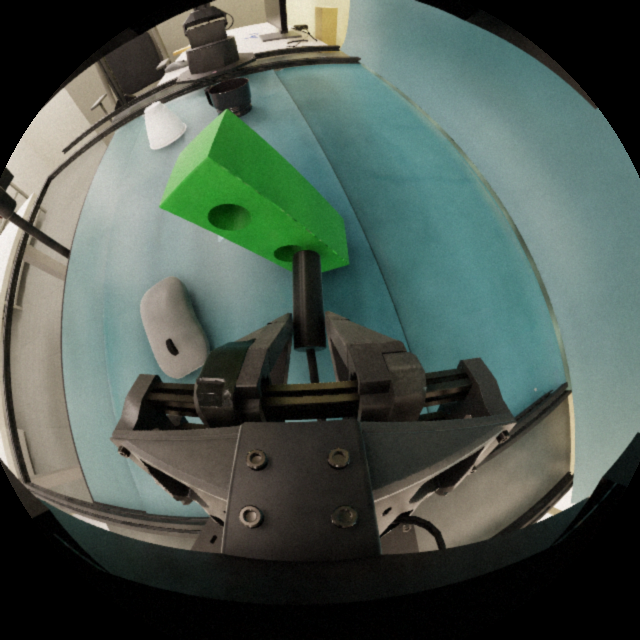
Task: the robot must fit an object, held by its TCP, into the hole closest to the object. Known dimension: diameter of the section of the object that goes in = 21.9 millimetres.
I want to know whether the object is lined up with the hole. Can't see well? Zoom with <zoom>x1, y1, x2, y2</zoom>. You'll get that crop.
<zoom>190, 210, 360, 380</zoom>
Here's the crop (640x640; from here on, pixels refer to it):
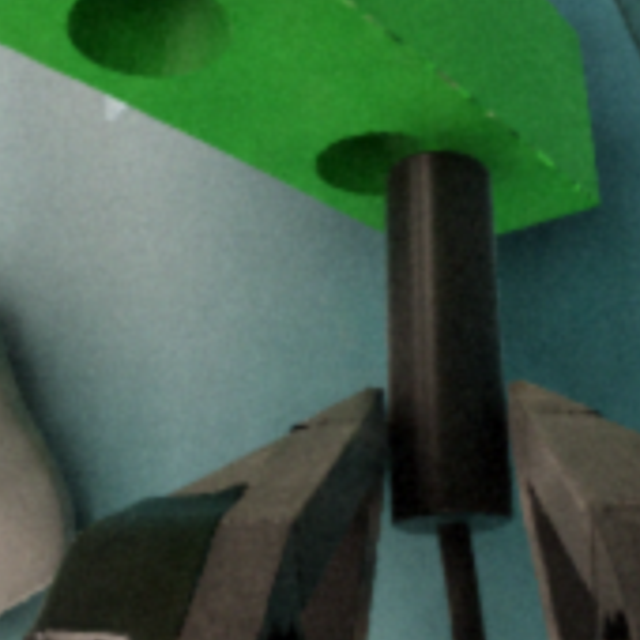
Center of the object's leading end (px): (437, 178)
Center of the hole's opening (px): (380, 165)
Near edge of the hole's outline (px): (377, 132)
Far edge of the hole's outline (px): (383, 195)
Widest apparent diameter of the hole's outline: 133 px
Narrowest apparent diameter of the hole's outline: 63 px
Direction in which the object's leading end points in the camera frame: [-0.06, -0.95, 0.31]
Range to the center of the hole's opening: 19.2 cm
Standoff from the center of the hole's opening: 4.0 mm
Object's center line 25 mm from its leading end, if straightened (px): (443, 290)
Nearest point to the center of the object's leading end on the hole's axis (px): (381, 182)
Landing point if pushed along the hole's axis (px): (437, 161)

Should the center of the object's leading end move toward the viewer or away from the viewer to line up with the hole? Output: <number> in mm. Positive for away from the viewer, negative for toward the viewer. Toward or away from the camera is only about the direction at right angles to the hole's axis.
0.9

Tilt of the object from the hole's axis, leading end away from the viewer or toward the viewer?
Away

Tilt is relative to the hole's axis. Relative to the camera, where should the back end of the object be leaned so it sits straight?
Away from the camera
